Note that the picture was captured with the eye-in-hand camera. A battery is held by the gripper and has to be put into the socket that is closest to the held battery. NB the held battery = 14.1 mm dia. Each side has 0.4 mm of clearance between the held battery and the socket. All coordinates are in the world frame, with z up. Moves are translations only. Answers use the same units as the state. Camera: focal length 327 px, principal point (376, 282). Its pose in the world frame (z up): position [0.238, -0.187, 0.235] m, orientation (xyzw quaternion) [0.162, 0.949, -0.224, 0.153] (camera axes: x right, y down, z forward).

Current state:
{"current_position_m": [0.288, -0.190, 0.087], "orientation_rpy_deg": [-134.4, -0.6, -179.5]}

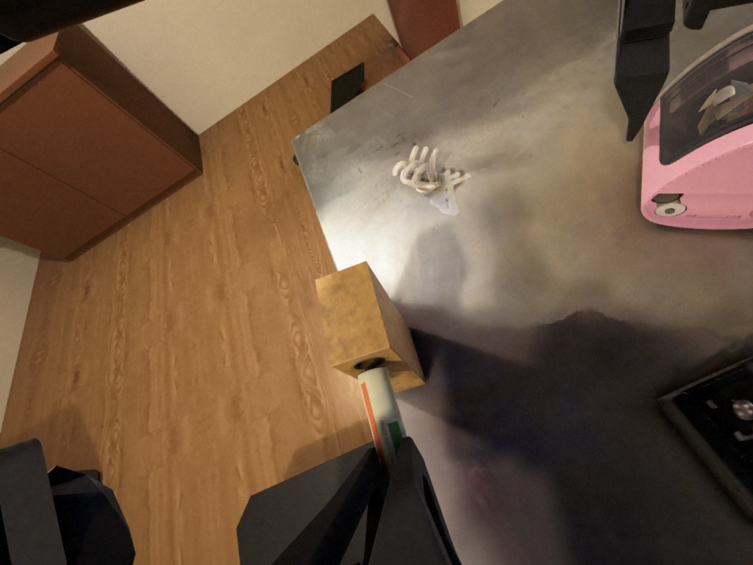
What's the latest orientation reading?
[-134.4, -0.6, -179.5]
